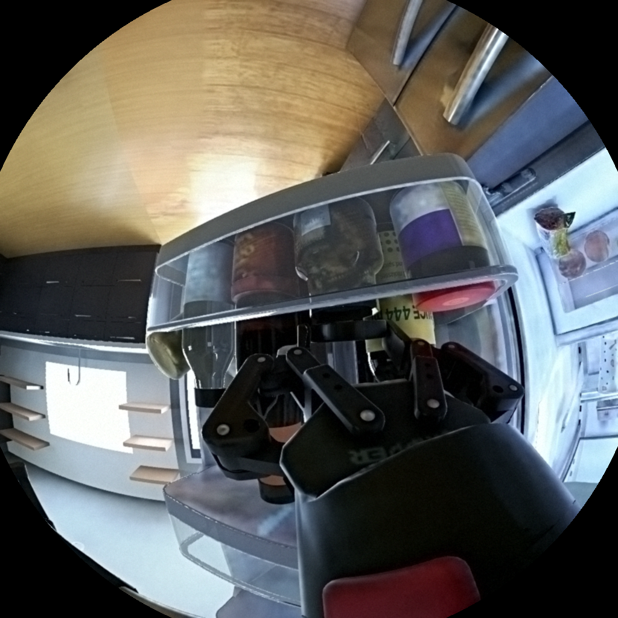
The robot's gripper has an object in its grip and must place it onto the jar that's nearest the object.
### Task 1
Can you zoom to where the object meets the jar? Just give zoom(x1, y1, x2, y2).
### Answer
zoom(280, 270, 400, 390)
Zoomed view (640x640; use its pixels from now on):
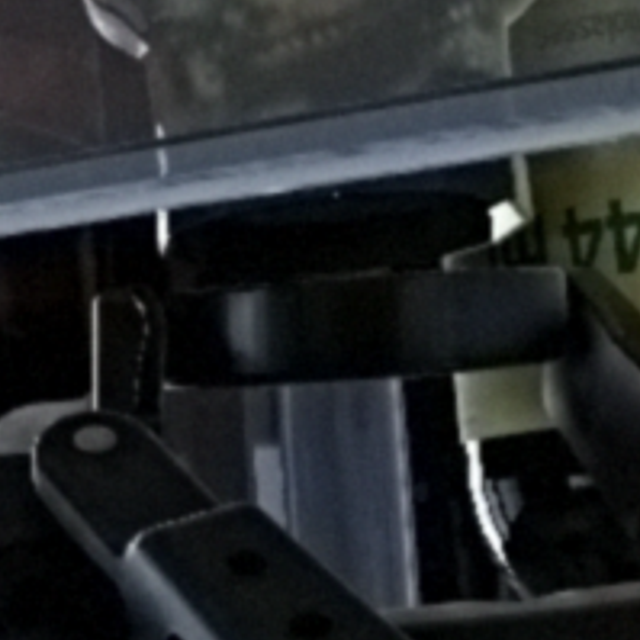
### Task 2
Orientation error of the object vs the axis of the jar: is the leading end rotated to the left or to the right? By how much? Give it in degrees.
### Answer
1° right
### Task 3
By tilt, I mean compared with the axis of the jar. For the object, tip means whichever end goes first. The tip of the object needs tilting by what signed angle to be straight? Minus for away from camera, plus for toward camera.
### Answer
-8°
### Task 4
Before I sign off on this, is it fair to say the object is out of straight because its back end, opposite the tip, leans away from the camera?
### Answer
Yes
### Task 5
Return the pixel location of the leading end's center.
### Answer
(349, 286)
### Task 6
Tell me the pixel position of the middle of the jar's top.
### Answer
(346, 241)
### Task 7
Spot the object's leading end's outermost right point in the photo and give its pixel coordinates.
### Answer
(561, 270)
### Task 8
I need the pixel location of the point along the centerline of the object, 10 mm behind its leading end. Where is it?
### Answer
(354, 359)
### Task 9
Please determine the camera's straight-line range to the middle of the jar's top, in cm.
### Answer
17.4 cm
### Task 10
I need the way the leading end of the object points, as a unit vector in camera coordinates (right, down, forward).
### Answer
[-0.06, -0.99, 0.11]
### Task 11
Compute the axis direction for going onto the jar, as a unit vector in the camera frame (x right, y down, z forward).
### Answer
[-0.05, -0.97, 0.24]
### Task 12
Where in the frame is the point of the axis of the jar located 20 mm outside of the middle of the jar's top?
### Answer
(357, 384)
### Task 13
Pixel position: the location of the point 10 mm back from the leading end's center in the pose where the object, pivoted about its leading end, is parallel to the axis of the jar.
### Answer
(355, 359)
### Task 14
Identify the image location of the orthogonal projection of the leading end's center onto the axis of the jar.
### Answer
(350, 289)
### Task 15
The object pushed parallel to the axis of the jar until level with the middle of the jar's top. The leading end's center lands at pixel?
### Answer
(345, 238)
